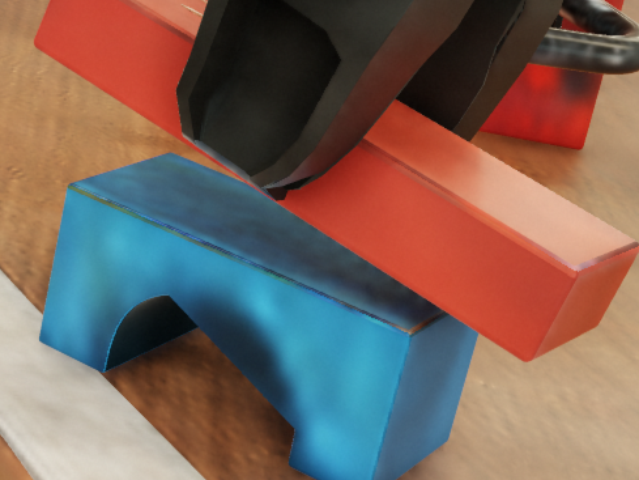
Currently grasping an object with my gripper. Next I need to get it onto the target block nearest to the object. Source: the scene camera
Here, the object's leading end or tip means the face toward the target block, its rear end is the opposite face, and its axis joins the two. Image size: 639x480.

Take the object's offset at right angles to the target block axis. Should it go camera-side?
No.
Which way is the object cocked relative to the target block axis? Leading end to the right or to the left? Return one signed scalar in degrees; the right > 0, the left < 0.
-11
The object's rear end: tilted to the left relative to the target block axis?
no
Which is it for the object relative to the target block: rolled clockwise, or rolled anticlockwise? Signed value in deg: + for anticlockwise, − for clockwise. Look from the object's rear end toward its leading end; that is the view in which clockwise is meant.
-1
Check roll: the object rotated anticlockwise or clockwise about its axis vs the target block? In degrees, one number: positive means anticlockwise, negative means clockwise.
-1
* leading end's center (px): [305, 184]
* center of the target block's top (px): [278, 232]
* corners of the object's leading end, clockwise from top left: [28, 45], [132, 41], [596, 330], [526, 366]
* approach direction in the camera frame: [-0.20, 0.92, 0.34]
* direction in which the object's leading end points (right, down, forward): [-0.39, 0.86, 0.33]
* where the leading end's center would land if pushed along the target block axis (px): [290, 245]
